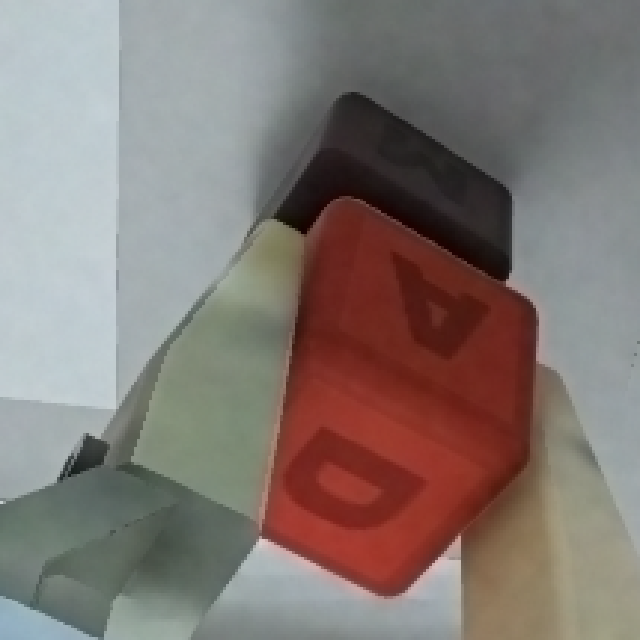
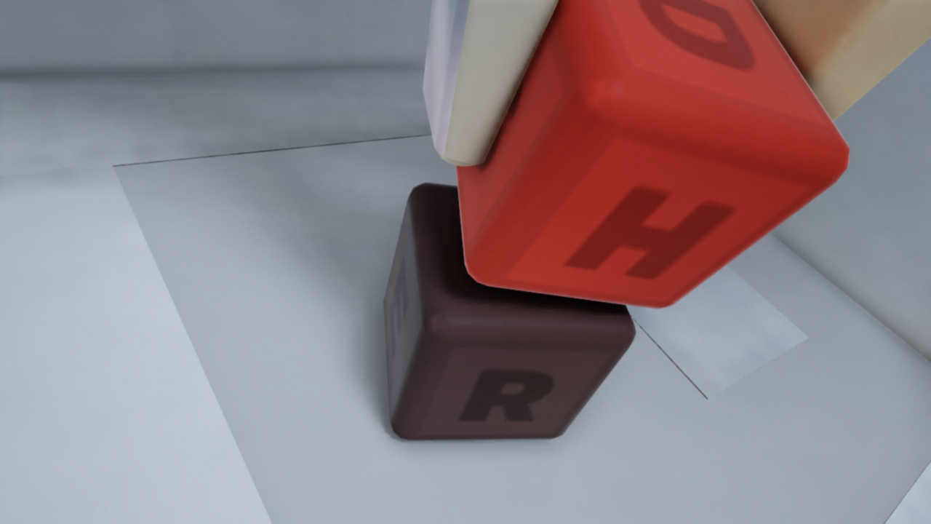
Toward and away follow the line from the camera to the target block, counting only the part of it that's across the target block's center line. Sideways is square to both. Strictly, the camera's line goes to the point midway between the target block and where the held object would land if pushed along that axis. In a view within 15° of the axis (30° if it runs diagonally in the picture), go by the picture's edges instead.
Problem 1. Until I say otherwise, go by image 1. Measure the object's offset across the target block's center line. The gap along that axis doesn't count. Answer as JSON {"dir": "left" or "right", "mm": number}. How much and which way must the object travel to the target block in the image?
{"dir": "left", "mm": 3.9}
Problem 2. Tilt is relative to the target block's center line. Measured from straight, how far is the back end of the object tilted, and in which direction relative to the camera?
12°, away from the camera
